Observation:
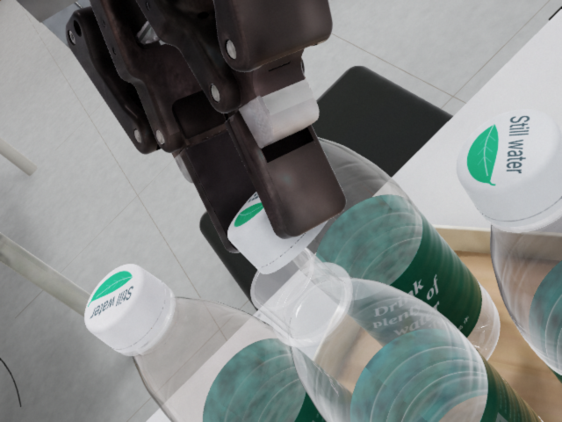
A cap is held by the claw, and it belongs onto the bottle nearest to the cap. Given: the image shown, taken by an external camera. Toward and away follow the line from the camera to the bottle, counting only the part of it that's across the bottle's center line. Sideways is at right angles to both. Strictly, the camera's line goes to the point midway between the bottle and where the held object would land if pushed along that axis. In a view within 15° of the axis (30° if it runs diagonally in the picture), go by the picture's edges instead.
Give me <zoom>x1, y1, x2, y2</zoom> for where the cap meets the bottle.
<zoom>170, 120, 440, 390</zoom>
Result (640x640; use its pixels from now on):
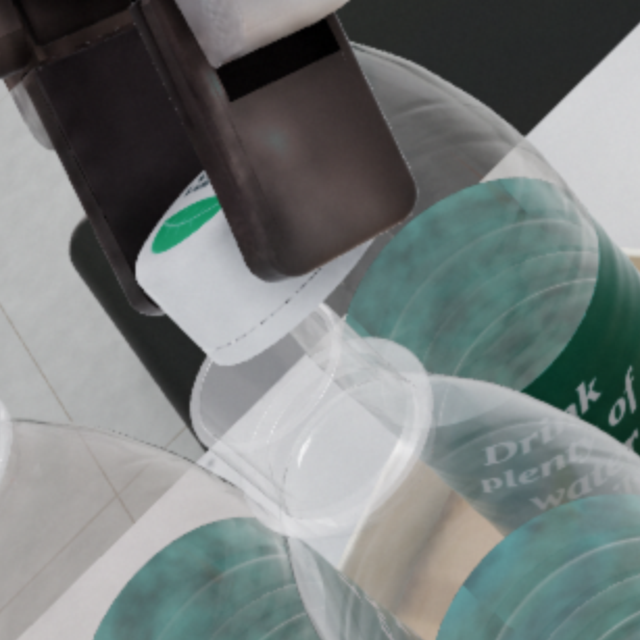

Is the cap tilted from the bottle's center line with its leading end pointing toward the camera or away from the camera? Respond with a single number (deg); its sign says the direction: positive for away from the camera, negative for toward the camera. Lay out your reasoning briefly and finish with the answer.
If it were straight, the cap would be seen about 52° from end-on
It's seen about 75° from end-on
Its back end leans 75 - 52 = 23° away from the camera, so its leading end points toward the camera
Answer: -23

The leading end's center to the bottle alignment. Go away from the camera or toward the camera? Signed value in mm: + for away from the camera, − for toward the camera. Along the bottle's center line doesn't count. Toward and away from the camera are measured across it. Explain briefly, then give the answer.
Leading end at [302, 272], bottle at [263, 372]
Gap along the axis ≈ 11.0 mm
Pushed straight on, it lands at [349, 317]
Its miss has a component of 25.9 px toward the camera
Scale that way ≈ 4.72 px/mm
Offset = 25.9 / 4.72 = 5.5 mm
Answer: +5.5

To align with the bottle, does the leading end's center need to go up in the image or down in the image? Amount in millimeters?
Down, 13.4 mm
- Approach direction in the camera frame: [0.58, 0.57, 0.58]
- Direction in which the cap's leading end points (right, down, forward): [0.70, 0.68, 0.22]
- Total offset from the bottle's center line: 14.4 mm
